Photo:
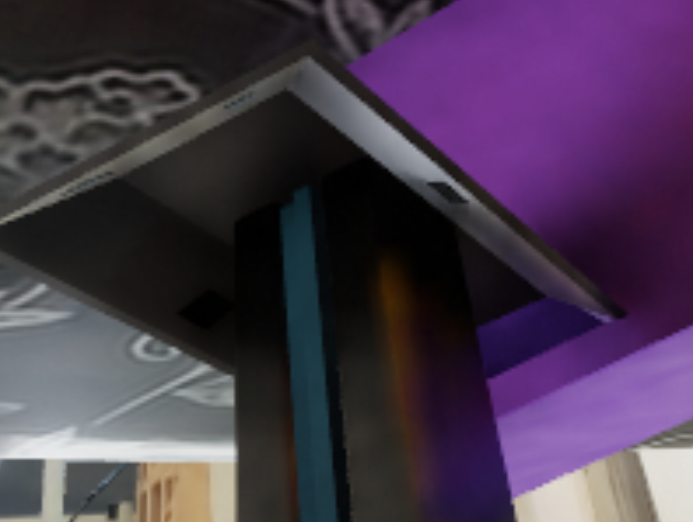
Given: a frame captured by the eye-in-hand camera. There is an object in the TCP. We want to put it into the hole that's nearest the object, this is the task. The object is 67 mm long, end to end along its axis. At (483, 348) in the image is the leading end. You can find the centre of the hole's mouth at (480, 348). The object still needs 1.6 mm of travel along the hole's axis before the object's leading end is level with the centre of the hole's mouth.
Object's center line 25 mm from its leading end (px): (377, 277)
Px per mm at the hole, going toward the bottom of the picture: 7.9
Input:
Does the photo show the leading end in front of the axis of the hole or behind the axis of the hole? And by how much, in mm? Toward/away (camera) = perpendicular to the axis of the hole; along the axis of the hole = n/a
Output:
1.6 mm in front
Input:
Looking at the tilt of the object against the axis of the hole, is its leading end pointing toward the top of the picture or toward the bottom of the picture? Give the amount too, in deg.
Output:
4° down
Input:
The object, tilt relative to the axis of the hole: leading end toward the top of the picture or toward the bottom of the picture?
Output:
Down
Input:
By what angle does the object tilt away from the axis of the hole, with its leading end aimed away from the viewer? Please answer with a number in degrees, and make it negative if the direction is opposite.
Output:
+1
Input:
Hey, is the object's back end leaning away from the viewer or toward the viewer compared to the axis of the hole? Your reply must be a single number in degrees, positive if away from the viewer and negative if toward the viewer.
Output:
-1
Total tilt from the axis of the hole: 5°
